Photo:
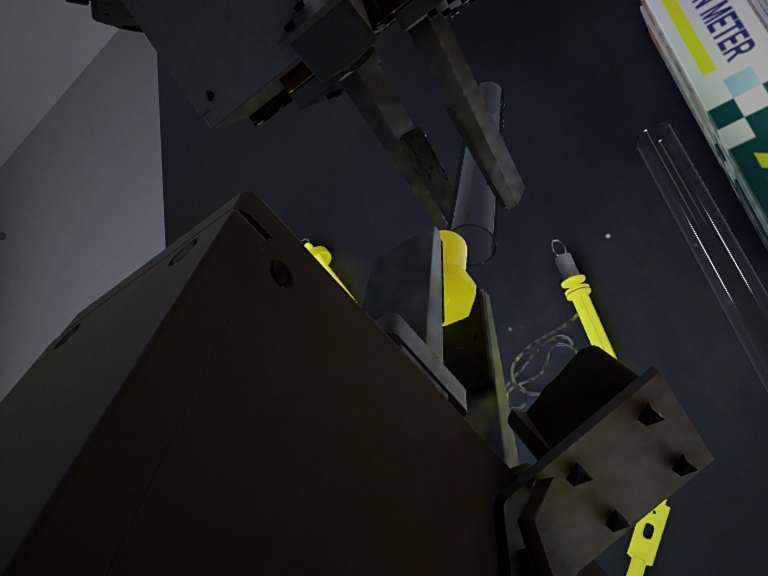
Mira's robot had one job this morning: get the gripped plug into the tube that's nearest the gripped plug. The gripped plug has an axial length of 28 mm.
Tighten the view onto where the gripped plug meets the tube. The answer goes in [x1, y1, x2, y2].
[340, 150, 530, 340]
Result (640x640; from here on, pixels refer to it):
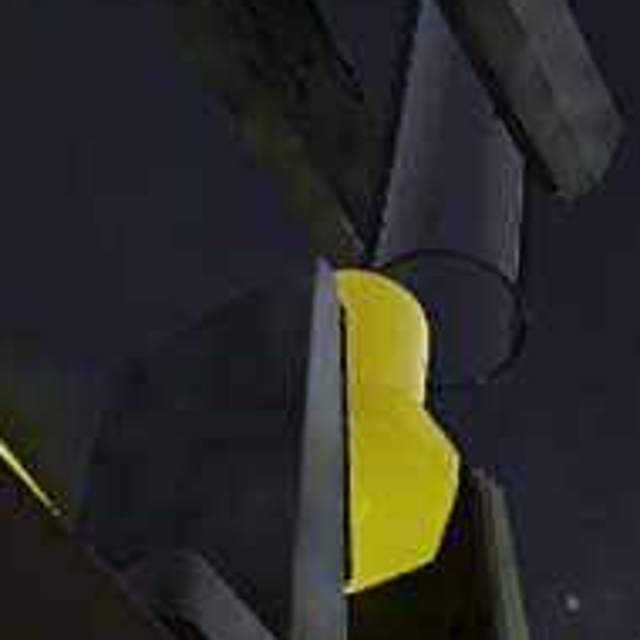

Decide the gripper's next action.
Shift the gripped plug 9 mm right and 1 mm to the near side. Then push it straight in.

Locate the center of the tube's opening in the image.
(438,324)

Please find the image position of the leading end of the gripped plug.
(353,330)

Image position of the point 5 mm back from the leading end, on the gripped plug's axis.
(349,358)

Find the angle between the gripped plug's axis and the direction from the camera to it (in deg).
35.6°

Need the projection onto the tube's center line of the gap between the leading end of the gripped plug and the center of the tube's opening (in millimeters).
1 mm

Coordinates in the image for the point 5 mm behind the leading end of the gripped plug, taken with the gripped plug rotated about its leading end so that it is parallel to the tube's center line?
(348,358)

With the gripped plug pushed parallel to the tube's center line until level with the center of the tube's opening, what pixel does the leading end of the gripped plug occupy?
(354,323)
